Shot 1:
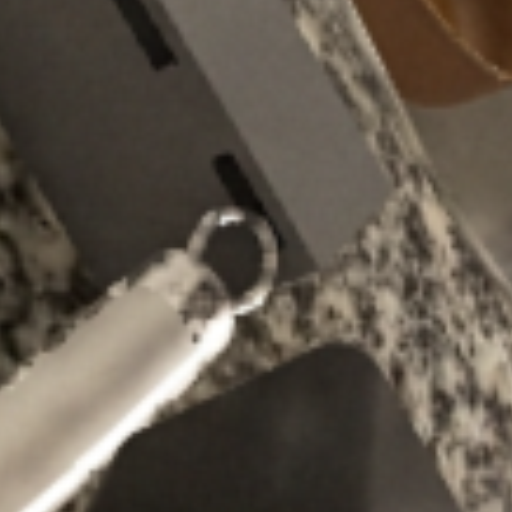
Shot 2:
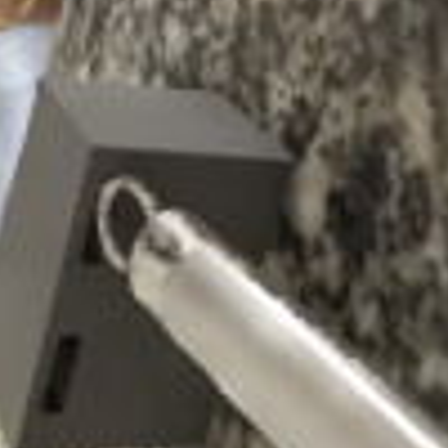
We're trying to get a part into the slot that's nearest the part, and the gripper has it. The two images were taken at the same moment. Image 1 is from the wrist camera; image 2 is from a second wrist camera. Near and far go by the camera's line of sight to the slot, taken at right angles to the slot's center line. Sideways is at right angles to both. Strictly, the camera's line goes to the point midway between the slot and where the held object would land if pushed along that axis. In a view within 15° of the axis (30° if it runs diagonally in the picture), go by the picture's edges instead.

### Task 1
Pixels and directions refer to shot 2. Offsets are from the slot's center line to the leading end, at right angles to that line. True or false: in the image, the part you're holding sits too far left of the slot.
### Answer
False
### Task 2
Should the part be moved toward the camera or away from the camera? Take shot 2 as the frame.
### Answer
away from the camera
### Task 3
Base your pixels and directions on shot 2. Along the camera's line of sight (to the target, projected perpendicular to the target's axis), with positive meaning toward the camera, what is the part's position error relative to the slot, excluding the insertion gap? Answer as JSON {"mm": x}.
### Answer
{"mm": 5.0}
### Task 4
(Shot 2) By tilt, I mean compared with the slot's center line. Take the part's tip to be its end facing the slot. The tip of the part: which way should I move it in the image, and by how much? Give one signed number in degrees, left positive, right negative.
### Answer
-7.6°
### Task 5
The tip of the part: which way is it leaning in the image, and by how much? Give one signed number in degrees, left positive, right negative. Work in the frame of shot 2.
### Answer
7.6°
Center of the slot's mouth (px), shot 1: [248, 203]
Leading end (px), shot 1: [267, 226]
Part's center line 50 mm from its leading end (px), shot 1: [106, 375]
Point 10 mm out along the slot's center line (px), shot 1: [223, 225]
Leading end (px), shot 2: [101, 198]
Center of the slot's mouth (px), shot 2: [101, 221]
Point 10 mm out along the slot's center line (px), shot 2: [117, 245]
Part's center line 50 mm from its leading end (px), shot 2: [235, 325]
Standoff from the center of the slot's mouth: 0.2 mm
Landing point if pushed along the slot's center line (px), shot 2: [101, 198]
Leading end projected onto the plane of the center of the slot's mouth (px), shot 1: [268, 226]
